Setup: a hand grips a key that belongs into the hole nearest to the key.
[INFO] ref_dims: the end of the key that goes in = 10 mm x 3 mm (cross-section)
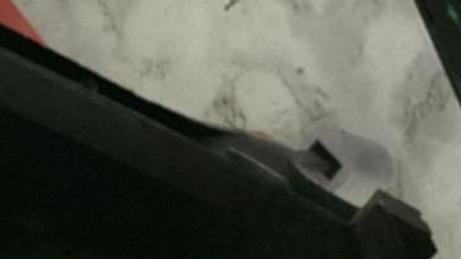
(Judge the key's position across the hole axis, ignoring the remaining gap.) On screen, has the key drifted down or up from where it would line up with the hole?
Down
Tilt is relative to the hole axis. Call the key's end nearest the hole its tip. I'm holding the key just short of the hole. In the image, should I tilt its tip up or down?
Down
